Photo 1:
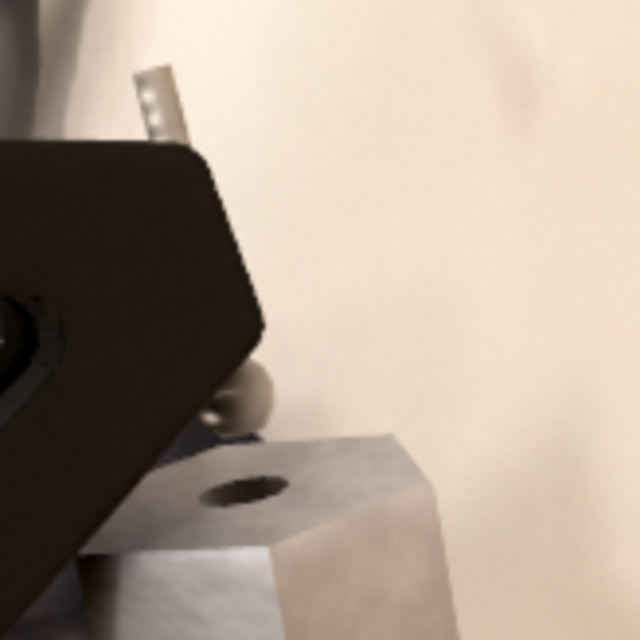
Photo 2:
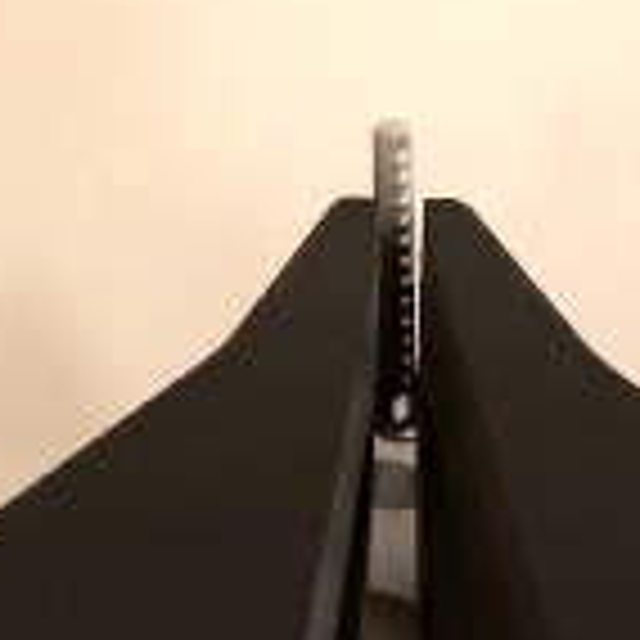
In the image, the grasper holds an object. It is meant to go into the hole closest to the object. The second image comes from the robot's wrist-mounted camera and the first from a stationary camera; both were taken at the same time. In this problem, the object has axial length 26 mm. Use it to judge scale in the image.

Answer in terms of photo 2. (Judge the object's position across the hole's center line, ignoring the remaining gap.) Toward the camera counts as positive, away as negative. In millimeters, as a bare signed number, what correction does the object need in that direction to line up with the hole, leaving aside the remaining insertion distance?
1

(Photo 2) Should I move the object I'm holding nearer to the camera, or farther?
I should move it nearer.

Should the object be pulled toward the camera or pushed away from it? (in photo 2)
pulled

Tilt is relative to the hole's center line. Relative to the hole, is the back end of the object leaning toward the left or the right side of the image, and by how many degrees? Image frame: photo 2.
Toward the left side, 5 degrees
